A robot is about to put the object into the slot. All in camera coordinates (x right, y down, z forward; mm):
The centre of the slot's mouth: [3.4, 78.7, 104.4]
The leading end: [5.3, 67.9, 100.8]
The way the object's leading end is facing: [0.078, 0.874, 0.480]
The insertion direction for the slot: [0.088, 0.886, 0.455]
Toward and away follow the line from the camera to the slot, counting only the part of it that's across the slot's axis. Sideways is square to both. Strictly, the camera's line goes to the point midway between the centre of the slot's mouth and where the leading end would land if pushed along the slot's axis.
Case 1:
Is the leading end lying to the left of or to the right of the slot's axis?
Right

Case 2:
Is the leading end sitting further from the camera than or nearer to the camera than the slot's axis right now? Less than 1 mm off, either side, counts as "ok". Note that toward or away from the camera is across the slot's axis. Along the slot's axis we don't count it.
Further

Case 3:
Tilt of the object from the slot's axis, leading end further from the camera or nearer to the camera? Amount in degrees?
Further, 2°

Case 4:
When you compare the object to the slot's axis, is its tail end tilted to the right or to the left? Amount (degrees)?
0°
